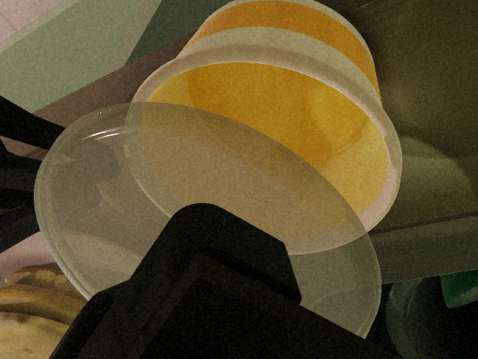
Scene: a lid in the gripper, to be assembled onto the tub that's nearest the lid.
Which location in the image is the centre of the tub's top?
(257, 171)

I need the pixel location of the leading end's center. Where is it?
(201, 253)

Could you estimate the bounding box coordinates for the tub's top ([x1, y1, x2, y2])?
[123, 54, 401, 254]

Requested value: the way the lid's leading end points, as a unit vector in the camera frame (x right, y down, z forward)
[0.32, -0.59, 0.74]

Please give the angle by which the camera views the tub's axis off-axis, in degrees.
47°

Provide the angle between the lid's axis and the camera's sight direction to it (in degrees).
53°

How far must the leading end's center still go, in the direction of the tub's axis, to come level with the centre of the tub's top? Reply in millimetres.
41.0 mm

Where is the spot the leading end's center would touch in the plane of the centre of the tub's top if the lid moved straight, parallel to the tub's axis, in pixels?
(228, 164)

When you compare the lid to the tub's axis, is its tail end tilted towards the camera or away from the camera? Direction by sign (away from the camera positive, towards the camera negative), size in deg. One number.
-4

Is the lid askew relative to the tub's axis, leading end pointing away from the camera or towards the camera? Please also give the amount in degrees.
away, 4°

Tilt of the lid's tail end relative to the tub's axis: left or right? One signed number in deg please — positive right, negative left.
-10
